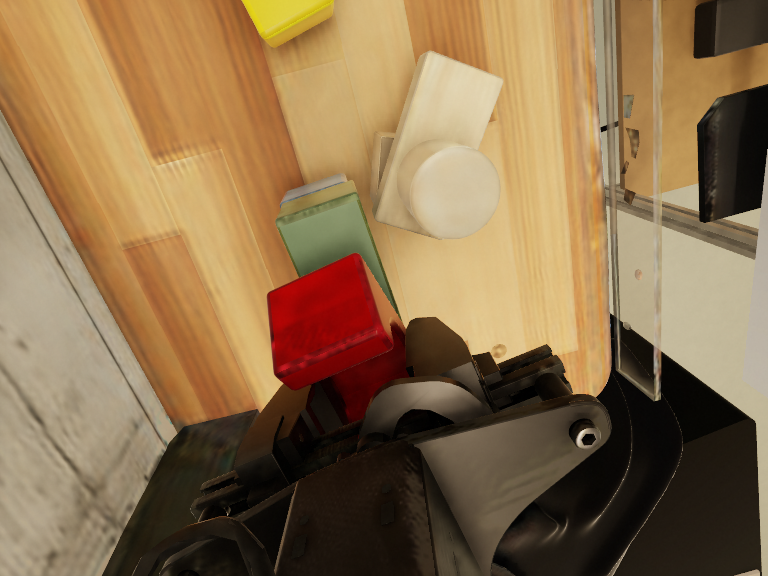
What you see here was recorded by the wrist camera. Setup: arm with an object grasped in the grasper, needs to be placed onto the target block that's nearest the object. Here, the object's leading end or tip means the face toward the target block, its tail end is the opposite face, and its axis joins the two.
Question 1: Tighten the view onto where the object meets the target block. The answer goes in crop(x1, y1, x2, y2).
crop(130, 120, 520, 510)
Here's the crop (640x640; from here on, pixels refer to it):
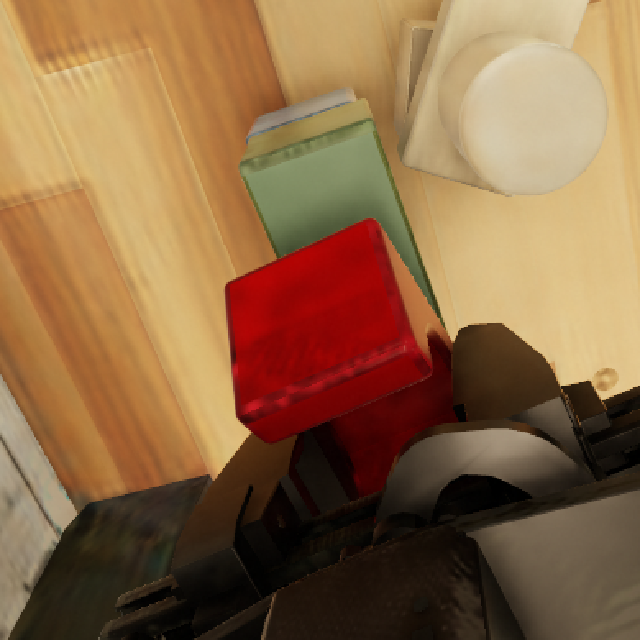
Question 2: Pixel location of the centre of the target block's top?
[354, 271]
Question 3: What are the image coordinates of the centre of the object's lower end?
[364, 334]
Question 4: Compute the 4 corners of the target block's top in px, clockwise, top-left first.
[234, 167], [373, 118], [459, 361], [338, 403]
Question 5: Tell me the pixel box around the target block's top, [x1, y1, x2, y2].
[234, 118, 459, 403]
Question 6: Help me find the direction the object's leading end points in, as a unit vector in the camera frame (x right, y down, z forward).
[-0.24, -0.71, 0.66]
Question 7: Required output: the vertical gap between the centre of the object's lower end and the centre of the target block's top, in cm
1.7 cm
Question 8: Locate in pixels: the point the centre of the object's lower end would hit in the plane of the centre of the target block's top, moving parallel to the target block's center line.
[361, 300]
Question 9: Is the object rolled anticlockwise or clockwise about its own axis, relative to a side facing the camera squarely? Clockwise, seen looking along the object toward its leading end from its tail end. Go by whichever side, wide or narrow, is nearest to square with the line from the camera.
anticlockwise
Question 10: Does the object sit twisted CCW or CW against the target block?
It sits twisted 7.1° CCW.
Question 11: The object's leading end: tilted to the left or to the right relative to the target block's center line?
left
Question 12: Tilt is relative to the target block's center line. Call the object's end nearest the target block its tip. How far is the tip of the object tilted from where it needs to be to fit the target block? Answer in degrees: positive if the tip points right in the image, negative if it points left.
-6.7°
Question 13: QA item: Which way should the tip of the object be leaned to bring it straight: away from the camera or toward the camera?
The tip should be leaned 24.7° away from the camera.
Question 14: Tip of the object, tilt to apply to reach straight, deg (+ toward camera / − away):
-24.7°
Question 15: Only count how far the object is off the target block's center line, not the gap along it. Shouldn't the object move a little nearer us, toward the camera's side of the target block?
Yes
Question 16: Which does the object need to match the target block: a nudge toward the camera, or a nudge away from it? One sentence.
It needs a nudge toward the camera.
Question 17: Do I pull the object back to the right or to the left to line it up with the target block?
left
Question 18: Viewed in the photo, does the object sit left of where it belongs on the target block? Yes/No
No
